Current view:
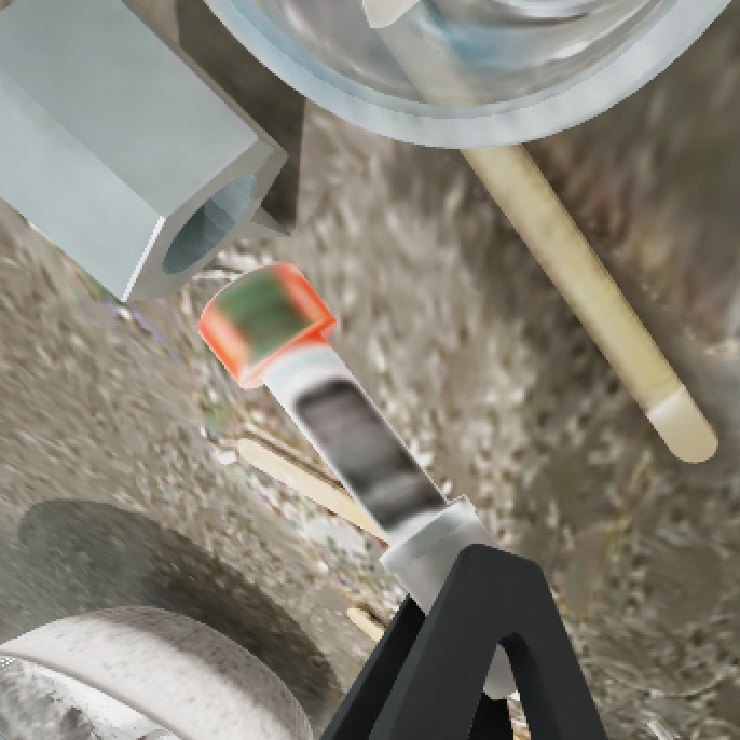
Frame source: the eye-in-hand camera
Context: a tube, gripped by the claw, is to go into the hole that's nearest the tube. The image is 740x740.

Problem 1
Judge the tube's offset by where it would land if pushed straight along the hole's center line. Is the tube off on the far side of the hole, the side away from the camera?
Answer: No

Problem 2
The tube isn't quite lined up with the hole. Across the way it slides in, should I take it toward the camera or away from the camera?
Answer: away

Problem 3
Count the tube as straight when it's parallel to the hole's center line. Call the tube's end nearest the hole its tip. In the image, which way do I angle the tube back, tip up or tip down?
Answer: Tip down

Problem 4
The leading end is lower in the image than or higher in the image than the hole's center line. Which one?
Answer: lower

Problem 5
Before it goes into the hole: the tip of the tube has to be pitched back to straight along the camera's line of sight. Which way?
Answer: Toward the lens

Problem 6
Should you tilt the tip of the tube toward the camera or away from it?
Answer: toward
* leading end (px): [244, 294]
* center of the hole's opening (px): [210, 225]
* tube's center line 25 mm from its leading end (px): [334, 411]
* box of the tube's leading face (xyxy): [193, 256, 292, 330]
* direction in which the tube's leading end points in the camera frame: [-0.60, -0.80, -0.06]
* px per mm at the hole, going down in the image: 5.8
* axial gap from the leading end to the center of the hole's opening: 12.3 mm
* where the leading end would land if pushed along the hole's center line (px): [186, 241]
